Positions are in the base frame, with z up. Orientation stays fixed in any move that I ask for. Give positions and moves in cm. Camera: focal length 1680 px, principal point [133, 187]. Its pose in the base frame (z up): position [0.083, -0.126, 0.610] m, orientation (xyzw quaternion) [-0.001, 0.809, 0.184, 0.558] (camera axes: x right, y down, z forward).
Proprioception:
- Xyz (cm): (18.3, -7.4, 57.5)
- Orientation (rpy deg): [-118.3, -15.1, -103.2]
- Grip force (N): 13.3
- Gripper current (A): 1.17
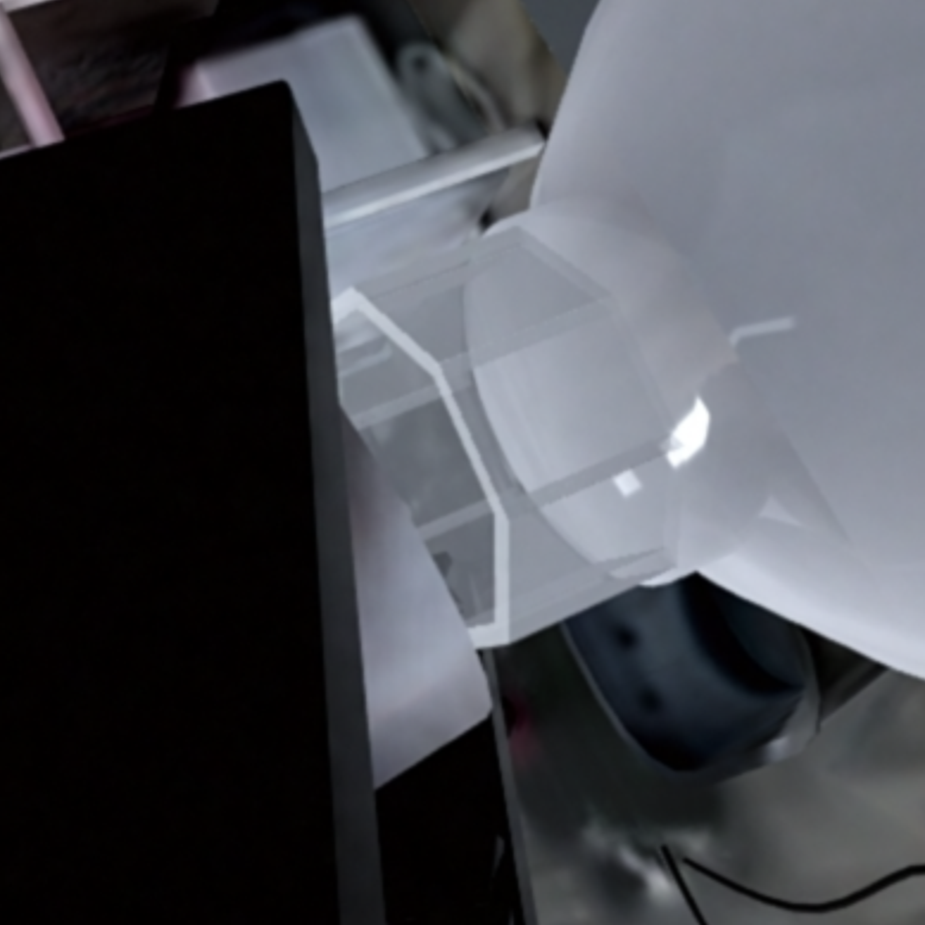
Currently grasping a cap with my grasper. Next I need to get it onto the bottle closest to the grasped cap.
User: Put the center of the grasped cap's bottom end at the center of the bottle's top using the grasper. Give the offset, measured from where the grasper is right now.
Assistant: (0.4, 0.2, -0.6)
